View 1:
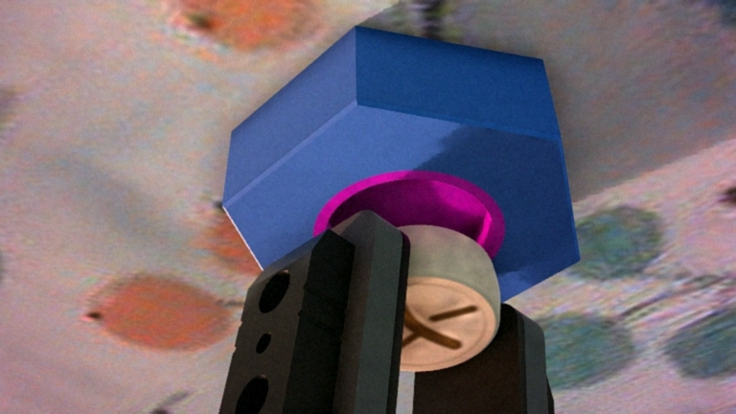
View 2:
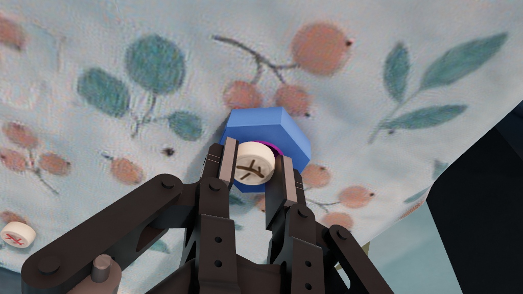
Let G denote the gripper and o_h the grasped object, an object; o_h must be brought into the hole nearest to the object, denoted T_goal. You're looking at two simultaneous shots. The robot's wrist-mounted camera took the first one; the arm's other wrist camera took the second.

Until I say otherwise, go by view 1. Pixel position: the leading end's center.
(416, 276)
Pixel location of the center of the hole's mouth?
(408, 236)
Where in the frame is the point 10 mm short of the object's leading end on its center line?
(419, 326)
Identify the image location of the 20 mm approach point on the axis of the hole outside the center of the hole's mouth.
(415, 346)
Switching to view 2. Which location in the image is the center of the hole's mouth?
(259, 161)
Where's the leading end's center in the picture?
(252, 157)
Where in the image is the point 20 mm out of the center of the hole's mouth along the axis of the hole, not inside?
(255, 185)
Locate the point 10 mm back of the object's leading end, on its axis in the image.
(251, 170)
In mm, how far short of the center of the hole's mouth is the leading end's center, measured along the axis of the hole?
3.2 mm
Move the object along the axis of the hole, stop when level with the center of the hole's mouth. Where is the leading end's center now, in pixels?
(253, 154)
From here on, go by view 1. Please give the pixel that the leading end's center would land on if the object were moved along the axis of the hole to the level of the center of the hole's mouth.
(415, 260)
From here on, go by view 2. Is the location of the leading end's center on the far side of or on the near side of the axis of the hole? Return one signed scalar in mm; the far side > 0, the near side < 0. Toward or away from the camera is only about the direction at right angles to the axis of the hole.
-4.6
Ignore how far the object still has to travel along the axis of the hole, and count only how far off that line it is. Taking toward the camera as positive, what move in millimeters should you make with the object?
-4.6 mm
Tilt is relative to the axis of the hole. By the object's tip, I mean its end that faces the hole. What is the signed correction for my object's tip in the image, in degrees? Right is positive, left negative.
3°
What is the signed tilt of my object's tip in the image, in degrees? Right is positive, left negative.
-3°
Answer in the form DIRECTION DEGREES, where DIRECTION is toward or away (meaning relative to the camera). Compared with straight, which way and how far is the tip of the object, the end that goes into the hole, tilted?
toward 3
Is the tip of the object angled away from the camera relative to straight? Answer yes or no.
no
